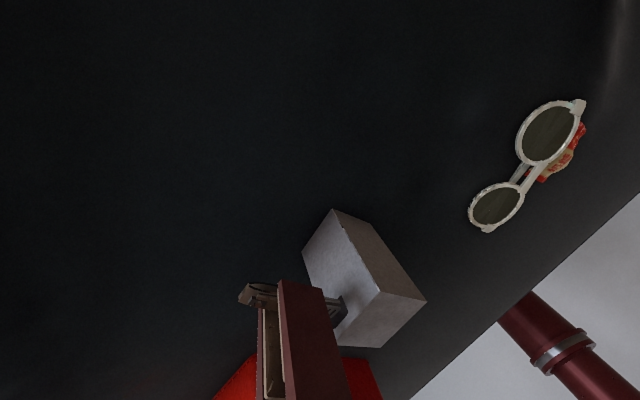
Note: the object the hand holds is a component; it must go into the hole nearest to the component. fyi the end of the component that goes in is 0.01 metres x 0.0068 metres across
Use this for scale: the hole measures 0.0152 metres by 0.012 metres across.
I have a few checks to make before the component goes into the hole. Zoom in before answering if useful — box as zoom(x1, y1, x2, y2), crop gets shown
zoom(270, 240, 370, 340)
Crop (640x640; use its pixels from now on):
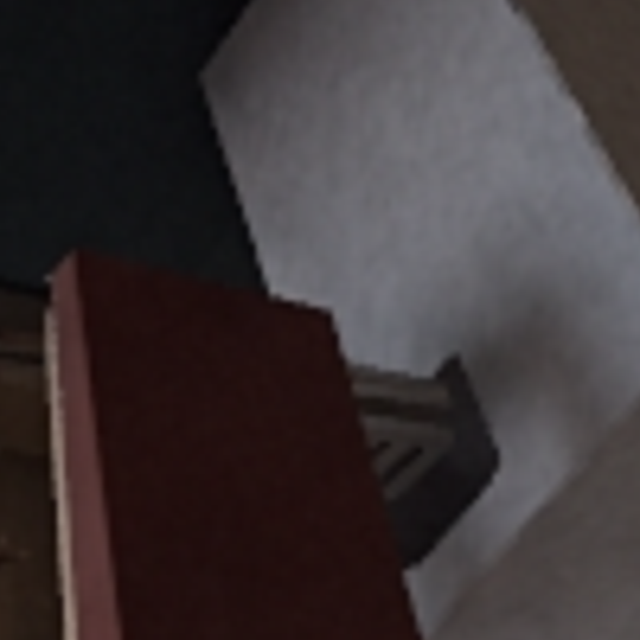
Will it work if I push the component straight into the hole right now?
No. Turn the component 5.8 deg counterclockwise, as seen from its back end. Then slide it straight in.
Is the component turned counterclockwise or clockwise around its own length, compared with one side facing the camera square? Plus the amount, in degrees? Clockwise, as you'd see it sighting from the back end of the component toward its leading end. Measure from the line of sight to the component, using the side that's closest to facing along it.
35.8 deg counterclockwise
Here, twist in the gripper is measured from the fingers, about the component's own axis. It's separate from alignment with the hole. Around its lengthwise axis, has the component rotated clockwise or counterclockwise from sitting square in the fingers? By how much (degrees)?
0.0 deg
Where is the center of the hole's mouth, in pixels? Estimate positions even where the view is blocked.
(431, 462)
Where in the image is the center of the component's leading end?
(423, 441)
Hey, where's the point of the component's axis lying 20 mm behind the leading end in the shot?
(232, 411)
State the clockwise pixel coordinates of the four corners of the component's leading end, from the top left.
(383, 439), (445, 379), (465, 443), (401, 503)
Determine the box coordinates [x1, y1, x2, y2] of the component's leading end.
[383, 379, 465, 503]
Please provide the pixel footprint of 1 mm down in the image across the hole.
12.4
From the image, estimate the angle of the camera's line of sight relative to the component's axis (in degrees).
50.8
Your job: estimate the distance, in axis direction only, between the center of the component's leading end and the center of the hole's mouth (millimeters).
2.5
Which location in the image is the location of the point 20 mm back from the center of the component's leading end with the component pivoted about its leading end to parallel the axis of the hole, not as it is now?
(232, 412)
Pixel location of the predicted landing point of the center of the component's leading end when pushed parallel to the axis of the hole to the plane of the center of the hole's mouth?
(445, 444)
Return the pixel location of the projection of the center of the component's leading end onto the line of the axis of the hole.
(409, 459)
